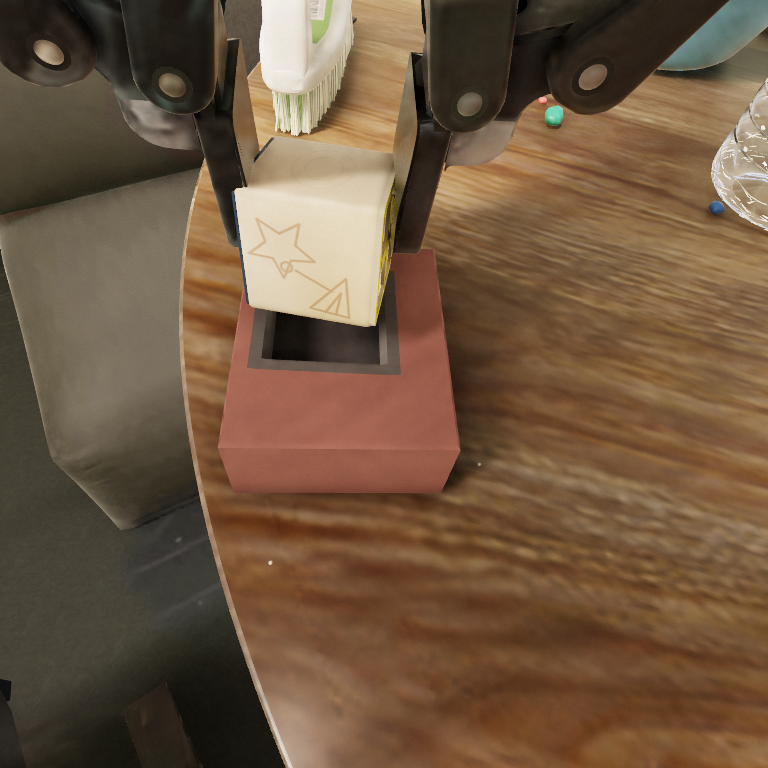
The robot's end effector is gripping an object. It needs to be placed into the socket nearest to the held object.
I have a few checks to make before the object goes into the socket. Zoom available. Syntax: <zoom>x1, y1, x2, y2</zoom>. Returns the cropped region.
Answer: <zoom>140, 120, 480, 460</zoom>
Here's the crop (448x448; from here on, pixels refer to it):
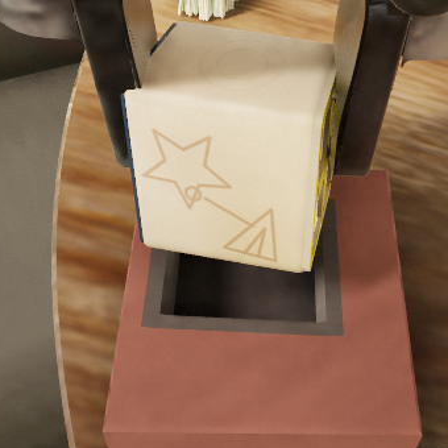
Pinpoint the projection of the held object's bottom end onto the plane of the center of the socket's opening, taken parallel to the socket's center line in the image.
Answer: [242, 251]
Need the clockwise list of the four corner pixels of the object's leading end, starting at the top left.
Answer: [186, 166], [330, 187], [309, 277], [139, 250]
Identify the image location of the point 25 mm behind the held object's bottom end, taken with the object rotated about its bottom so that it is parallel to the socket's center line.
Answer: [242, 107]
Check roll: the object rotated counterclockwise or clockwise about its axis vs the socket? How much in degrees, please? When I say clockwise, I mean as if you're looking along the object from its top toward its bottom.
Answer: Clockwise, 11°
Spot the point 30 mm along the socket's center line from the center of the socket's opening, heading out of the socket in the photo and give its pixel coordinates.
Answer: [246, 138]
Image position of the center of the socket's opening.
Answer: [246, 257]
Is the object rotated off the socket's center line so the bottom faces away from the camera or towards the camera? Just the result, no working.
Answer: Towards
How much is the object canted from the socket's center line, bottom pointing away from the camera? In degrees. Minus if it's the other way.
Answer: -11
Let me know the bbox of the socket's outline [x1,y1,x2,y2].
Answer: [159, 198, 326, 322]
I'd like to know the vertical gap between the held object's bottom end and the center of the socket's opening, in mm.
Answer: 10 mm
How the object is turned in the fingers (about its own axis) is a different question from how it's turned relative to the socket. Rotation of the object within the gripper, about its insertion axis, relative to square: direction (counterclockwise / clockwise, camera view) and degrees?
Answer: clockwise, 12°
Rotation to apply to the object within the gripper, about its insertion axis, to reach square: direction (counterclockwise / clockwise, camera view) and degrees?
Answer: counterclockwise, 12°
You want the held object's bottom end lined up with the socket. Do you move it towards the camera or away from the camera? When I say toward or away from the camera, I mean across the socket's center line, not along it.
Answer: Towards
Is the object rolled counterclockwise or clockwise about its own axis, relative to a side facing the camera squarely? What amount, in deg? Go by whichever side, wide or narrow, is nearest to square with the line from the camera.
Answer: Clockwise, 12°
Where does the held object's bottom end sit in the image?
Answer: [242, 216]
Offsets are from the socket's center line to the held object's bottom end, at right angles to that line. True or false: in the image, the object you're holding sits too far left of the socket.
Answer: True
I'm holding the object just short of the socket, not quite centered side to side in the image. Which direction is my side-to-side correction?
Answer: Rightward.
